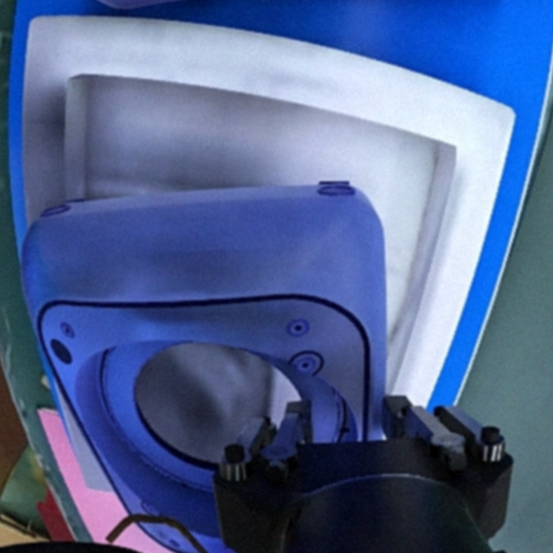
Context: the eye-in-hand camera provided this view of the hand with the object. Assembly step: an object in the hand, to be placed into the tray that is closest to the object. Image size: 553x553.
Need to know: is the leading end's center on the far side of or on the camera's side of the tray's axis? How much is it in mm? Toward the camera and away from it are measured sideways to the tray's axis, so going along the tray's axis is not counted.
Far side, 20.7 mm

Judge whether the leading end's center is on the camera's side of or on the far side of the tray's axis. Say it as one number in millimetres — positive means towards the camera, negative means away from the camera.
-20.7

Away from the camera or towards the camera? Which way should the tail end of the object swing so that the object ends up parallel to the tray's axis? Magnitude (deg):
0 deg

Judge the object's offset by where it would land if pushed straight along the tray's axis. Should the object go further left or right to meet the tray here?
right

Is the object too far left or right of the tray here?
left

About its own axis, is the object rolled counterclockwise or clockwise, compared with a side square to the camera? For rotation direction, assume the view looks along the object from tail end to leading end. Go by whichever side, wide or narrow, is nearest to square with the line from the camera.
Counterclockwise

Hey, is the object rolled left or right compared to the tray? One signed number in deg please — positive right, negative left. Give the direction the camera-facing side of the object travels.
-11

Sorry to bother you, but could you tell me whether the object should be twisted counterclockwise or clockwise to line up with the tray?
Clockwise
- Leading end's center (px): (225, 392)
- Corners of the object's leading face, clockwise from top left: (37, 205), (387, 176), (372, 503), (147, 502)
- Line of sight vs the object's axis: 42 deg
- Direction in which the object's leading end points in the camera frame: [-0.07, -0.43, 0.90]
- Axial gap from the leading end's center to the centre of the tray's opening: 18.0 mm
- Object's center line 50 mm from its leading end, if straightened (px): (216, 459)
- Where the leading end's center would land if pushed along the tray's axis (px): (228, 373)
